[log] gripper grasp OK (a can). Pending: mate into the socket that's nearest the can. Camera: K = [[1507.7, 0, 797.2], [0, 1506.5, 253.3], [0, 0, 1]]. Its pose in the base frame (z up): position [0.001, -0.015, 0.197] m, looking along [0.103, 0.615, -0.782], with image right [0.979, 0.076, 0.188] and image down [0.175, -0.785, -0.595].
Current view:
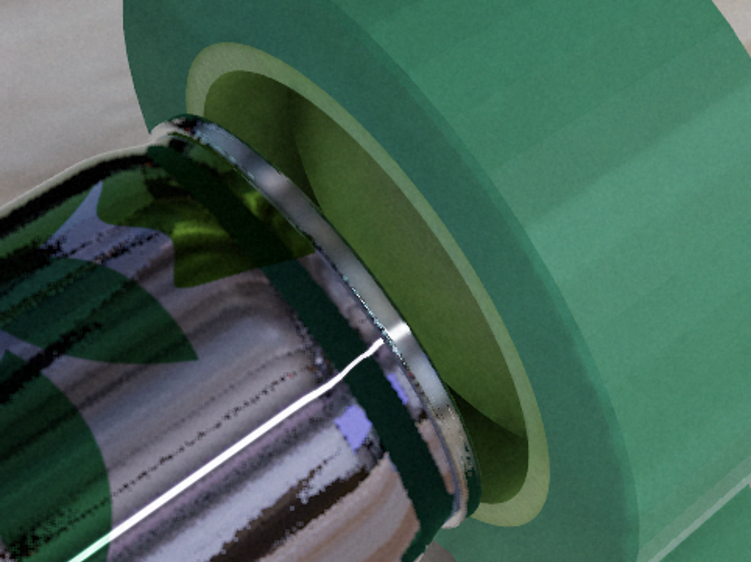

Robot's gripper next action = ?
Tilt the can's tail end 2° up in the image and 3° toward the camera, pivoting on its leading end. Then guide it straight in.

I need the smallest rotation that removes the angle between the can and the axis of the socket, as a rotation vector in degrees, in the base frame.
[-3, 2, 0]

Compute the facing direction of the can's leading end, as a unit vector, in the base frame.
[0.61, 0.79, 0.07]

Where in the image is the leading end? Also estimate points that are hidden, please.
[322, 322]

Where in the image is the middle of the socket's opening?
[359, 298]

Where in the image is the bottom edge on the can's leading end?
[467, 513]

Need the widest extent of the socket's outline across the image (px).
514 px

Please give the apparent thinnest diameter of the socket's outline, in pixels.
172 px

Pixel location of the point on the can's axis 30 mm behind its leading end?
[64, 501]

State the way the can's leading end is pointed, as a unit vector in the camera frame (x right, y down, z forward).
[0.67, -0.55, 0.50]

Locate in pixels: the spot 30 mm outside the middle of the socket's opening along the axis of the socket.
[104, 461]

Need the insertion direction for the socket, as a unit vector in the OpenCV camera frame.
[0.66, -0.51, 0.55]

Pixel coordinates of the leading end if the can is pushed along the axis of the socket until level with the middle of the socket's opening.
[359, 298]
